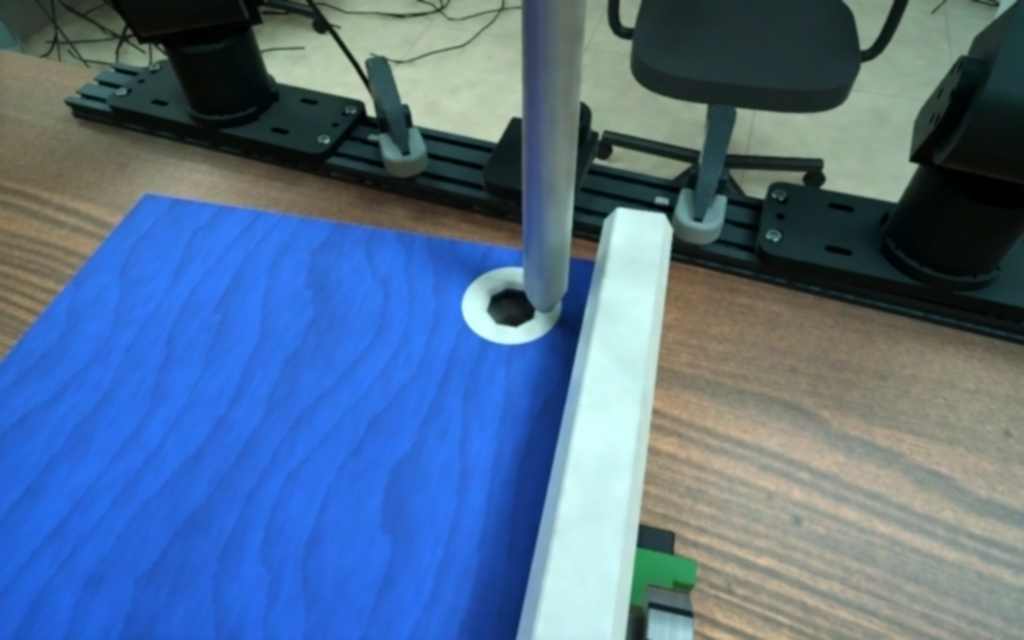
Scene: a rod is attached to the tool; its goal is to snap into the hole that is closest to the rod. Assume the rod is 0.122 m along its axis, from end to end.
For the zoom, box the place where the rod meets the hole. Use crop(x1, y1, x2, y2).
crop(460, 150, 680, 370)
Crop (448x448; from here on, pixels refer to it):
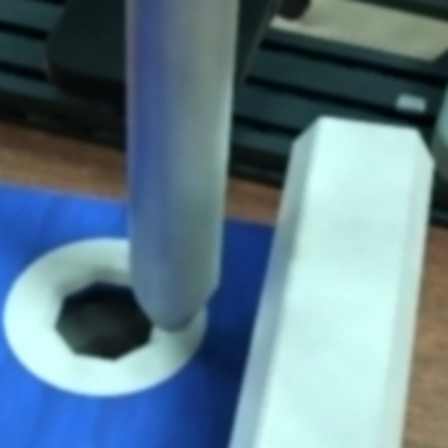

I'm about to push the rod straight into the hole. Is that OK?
Not yet. Swing the rod's back end 2° closer to the camera, pivoting on its bottom. Move the rod 5.8 mm left and 2.4 mm farther from the camera. Then push it straight in.

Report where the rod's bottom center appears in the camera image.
[172, 320]

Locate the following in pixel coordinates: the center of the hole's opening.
[105, 313]

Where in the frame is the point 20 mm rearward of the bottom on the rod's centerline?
[177, 145]

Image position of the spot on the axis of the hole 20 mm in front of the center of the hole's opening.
[99, 148]

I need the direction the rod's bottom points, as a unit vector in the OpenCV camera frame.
[0.02, 0.65, 0.76]

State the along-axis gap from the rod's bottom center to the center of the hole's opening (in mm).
1.9

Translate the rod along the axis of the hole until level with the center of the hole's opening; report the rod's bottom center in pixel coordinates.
[171, 334]

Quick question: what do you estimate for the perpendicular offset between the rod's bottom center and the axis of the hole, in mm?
6.3
